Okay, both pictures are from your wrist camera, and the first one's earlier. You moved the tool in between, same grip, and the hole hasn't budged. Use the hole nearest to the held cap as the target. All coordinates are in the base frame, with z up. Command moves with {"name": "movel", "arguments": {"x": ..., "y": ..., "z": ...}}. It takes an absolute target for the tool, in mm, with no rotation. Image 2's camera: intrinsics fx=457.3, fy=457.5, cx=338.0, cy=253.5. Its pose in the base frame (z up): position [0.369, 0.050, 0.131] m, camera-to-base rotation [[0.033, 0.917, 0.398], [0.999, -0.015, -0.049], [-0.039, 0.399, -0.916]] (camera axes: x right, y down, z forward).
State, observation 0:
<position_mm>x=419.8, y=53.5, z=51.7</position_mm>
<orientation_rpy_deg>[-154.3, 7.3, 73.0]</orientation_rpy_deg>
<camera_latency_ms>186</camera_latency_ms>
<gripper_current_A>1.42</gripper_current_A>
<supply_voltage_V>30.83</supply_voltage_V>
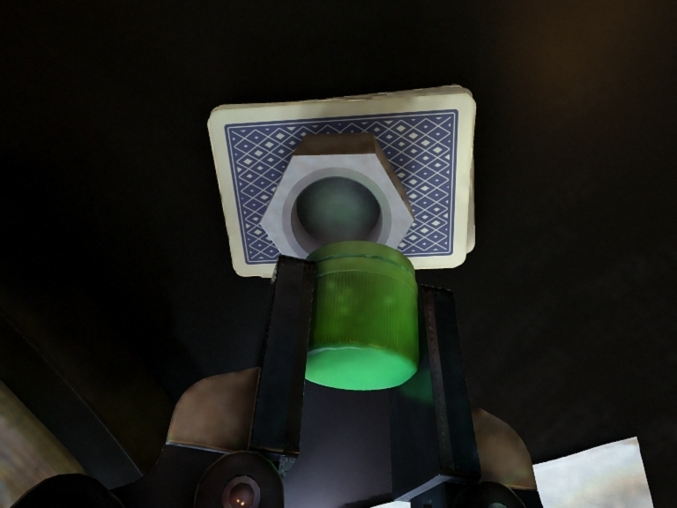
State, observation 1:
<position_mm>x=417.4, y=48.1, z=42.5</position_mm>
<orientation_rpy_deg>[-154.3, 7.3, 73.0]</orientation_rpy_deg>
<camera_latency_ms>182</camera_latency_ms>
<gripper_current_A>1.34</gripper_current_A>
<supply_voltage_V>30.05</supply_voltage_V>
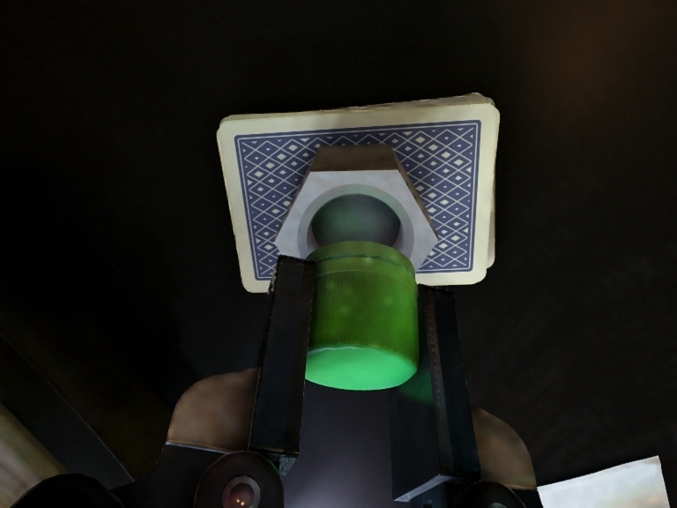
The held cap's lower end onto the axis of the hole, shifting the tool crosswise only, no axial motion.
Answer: {"name": "movel", "arguments": {"x": 419.5, "y": 47.4, "z": 42.5}}

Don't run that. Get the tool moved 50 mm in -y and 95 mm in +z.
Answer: {"name": "movel", "arguments": {"x": 417.4, "y": -1.9, "z": 137.5}}
